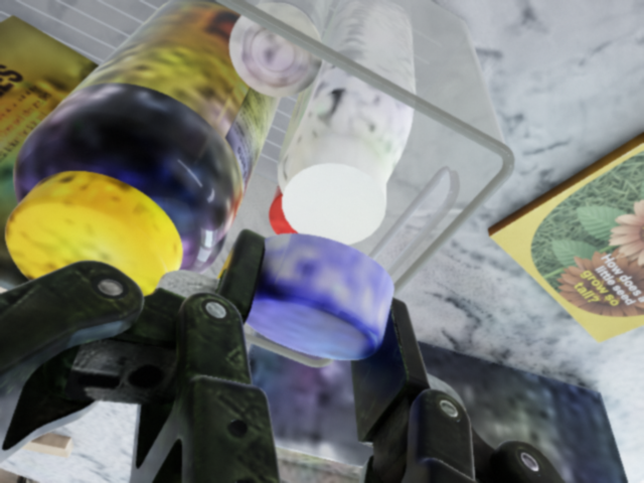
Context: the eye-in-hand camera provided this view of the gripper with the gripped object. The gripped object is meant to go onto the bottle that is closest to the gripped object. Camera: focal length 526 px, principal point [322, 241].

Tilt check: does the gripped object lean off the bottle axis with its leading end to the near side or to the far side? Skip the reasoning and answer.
Near side

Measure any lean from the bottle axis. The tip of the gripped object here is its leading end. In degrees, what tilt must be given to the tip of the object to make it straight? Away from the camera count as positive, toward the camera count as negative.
+19°
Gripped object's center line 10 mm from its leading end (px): [313, 305]
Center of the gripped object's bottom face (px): [323, 273]
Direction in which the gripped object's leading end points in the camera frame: [0.28, -0.83, 0.48]

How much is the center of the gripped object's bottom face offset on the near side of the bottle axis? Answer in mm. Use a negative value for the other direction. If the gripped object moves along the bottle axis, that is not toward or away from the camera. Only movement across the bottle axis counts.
9.6

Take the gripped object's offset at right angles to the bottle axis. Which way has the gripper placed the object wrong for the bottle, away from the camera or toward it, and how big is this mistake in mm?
Toward the camera, 9.6 mm.
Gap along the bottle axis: 41.2 mm

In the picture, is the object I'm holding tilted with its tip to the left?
No
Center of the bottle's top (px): [333, 207]
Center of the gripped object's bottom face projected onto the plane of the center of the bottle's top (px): [337, 185]
